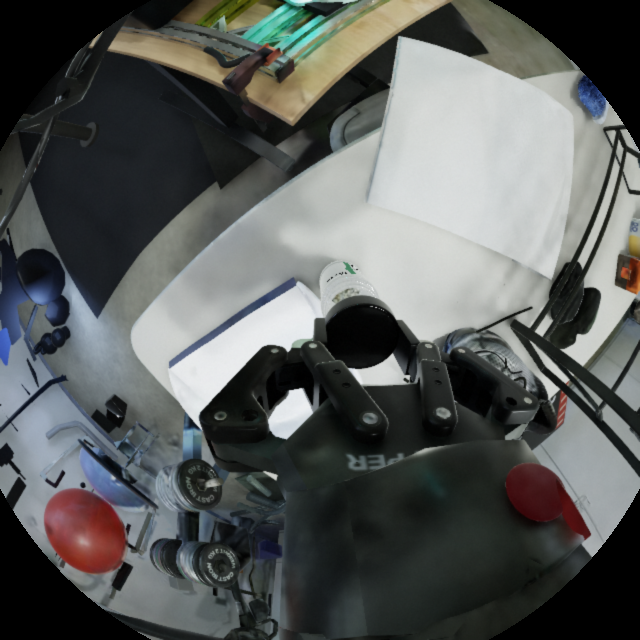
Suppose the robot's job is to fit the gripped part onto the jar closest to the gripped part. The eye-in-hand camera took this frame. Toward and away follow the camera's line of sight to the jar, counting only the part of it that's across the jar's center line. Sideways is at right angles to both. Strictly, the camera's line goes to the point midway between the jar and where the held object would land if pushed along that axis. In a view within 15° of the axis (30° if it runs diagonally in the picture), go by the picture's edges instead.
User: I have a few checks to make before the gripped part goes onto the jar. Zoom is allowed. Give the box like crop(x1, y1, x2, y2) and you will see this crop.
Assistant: crop(290, 230, 420, 360)
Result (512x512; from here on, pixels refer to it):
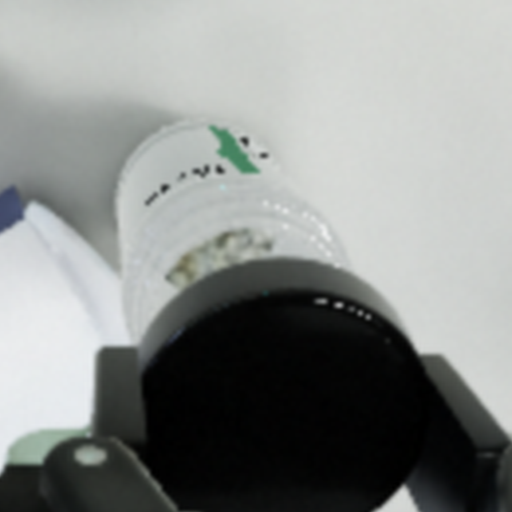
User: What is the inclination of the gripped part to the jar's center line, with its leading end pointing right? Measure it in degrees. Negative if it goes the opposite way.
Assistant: 4
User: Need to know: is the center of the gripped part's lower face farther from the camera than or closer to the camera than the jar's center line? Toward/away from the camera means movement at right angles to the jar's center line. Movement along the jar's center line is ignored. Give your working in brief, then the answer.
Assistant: Leading end at x=273, y=389, jar at x=249, y=324
Gap along the axis ≈ 20.9 mm
Pushed straight on, it lands at x=256, y=344
Its miss has a component of 21.9 px farther from the camera
Scale that way ≈ 4.87 px/mm
Offset = 21.9 / 4.87 = 4.5 mm
Answer: farther
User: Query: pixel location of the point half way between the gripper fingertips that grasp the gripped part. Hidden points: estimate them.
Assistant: x=267, y=395
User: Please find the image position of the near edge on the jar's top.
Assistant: x=208, y=221
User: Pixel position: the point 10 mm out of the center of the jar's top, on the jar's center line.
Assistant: x=257, y=343
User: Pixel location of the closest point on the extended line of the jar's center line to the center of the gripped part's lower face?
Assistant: x=266, y=367
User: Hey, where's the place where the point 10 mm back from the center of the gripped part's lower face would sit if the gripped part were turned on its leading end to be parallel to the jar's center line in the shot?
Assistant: x=283, y=415
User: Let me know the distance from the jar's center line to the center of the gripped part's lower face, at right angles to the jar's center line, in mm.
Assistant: 4.5
